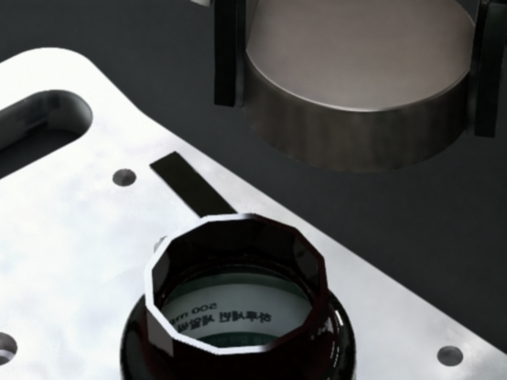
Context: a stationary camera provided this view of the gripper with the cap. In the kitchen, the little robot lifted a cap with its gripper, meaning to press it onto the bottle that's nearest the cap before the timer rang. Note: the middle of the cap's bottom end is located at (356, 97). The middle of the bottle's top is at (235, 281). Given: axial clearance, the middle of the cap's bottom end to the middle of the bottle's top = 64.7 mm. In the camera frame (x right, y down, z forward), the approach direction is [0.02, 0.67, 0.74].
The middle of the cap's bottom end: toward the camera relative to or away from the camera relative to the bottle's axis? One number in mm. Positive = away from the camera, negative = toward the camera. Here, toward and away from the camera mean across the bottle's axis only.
1.9

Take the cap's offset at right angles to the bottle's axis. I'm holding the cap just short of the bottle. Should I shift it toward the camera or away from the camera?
I should shift it toward the camera.

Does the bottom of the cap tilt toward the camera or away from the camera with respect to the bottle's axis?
toward
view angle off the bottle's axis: 40°
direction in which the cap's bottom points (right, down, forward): [0.00, 0.75, 0.67]
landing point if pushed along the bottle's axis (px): (349, 276)
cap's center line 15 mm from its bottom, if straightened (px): (358, 51)
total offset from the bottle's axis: 29.4 mm
